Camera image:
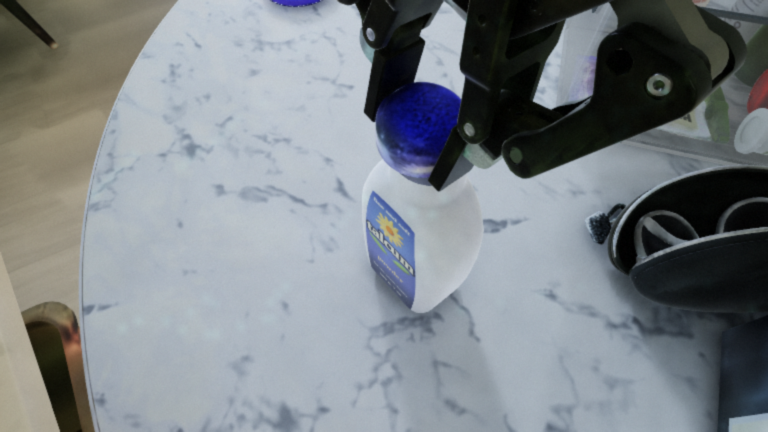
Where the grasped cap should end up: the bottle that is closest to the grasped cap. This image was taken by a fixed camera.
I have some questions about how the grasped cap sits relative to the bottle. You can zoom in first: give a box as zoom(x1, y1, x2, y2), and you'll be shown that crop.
zoom(300, 70, 490, 260)
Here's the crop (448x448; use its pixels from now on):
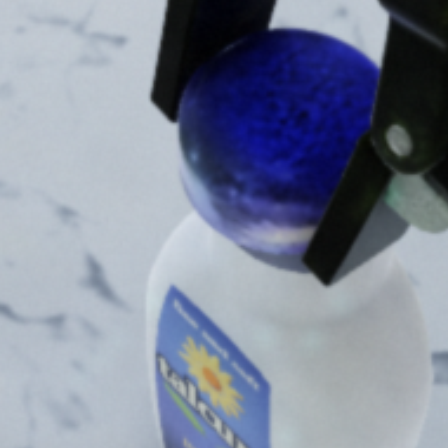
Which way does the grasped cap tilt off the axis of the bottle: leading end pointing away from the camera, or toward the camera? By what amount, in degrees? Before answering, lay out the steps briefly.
Leading end at [283, 161]
10 mm back along its center line: [288, 132]
If it were straight, that would be at [287, 125]
The difference has a component of 6.4 px toward the camera
At about 4.22 px/mm, that's 6.4 / 4.22 = 1.5 mm
Its rear end leans asin(1.5 / 10) = 9° that way, so its leading end points away from the camera
So: away, 9 deg
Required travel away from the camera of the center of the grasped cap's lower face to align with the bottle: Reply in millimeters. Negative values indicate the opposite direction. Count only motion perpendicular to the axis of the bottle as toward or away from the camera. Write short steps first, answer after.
Leading end at [283, 161], bottle at [308, 194]
Gap along the axis ≈ 4.0 mm
Pushed straight on, it lands at [282, 174]
Its miss has a component of 16.7 px away from the camera
Scale that way ≈ 4.12 px/mm
Offset = 16.7 / 4.12 = 4.1 mm
So: -4.1
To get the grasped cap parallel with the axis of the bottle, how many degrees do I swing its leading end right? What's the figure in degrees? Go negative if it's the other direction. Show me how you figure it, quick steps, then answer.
Leading end at [283, 161]
10 mm back along its center line: [288, 132]
If it were straight, that would be at [287, 125]
The difference has a component of 1.4 px right
At about 5.54 px/mm, that's 1.4 / 5.54 = 0.3 mm
Its rear end leans asin(0.3 / 10) = 2° that way, so its leading end points left
So: +2
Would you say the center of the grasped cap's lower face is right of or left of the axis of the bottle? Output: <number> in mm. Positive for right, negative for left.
-5.4
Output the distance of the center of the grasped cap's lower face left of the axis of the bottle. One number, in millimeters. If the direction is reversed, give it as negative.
+5.4
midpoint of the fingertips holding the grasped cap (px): [270, 174]
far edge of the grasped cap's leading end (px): [296, 73]
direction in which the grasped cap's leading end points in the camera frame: [0.00, 0.36, 0.93]
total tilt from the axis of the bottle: 9 deg
